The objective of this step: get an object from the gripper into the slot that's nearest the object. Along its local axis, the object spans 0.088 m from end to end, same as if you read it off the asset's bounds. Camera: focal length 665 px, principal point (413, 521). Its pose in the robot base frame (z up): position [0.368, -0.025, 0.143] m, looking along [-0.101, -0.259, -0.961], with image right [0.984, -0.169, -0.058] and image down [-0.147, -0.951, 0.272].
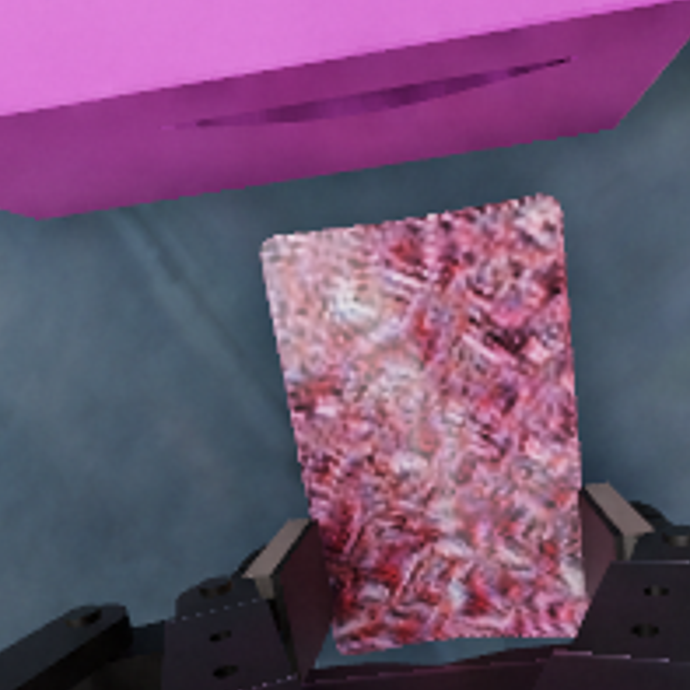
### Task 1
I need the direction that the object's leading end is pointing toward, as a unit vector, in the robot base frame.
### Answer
[0.03, 1.00, 0.02]
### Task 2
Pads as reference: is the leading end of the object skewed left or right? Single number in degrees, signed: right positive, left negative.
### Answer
0
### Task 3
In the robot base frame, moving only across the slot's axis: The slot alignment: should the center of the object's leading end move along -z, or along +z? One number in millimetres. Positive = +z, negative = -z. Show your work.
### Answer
Move right ≈ -4.2 mm, along [1.00, -0.04, -0.06]
Move farther from the camera ≈ -27.6 mm, along [-0.06, 0.00, -1.00]
z: -4.2 × -0.06 + -27.6 × -1.0 = 27.9 mm
Answer: 27.9
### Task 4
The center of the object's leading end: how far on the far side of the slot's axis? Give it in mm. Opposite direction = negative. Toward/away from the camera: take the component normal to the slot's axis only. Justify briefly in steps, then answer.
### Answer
Leading end at (406, 216), slot at (365, 103)
Gap along the axis ≈ 10.9 mm
Pushed straight in, it lands at (398, 152)
Its miss has a component of 52.1 px farther from the camera
Scale that way ≈ 1.89 px/mm
Offset = 52.1 / 1.89 = 27.6 mm
Answer: 27.6
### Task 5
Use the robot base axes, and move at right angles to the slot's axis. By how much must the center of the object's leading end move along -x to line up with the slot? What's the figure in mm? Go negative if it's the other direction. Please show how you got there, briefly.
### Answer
Move right ≈ -4.2 mm, along [1.00, -0.04, -0.06]
Move farther from the camera ≈ -27.6 mm, along [-0.06, 0.00, -1.00]
x: -4.2 × 1.0 + -27.6 × -0.06 = -2.5 mm
Answer: 2.5
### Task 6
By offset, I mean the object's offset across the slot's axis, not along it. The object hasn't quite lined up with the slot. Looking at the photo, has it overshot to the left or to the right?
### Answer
It has overshot to the right.
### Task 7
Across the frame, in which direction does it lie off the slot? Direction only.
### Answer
right
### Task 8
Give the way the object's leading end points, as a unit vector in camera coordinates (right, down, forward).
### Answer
[-0.14, -0.95, -0.28]
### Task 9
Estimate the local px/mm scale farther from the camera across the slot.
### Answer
2.5
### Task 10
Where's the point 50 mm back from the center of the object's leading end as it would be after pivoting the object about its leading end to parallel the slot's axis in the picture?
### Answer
(438, 478)
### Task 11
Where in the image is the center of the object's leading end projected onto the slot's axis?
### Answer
(376, 187)
